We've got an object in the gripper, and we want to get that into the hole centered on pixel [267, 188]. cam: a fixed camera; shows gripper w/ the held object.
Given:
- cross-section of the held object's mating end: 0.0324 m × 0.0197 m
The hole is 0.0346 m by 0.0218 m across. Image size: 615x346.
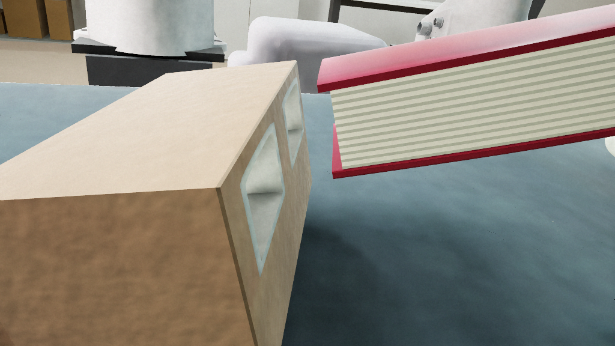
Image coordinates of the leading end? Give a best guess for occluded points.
(326, 110)

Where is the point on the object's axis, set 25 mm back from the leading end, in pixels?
(442, 91)

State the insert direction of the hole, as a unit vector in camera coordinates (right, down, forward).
[-0.99, 0.06, 0.14]

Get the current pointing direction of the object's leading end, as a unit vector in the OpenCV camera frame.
[-0.98, 0.14, 0.13]

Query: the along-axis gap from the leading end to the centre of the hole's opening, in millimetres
18.6 mm

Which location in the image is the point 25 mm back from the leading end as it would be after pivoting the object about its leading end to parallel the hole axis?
(444, 101)

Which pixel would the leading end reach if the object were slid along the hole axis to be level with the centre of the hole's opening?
(244, 117)

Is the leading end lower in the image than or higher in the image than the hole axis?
Higher

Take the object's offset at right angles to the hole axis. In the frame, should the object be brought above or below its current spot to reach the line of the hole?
Below

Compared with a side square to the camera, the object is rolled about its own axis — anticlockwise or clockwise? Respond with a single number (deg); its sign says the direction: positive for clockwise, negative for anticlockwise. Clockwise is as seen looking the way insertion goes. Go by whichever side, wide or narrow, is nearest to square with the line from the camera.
-14

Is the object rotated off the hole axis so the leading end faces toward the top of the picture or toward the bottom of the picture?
Down

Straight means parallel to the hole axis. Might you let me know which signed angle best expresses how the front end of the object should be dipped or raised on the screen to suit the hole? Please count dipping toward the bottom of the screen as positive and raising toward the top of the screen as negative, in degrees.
-5°

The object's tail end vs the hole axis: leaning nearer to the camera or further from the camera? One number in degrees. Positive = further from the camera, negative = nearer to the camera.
1

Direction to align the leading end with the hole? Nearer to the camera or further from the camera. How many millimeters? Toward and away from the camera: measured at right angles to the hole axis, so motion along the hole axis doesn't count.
Further, 16.2 mm

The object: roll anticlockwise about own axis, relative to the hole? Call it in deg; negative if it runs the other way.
-3

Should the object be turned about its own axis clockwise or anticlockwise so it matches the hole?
Anticlockwise
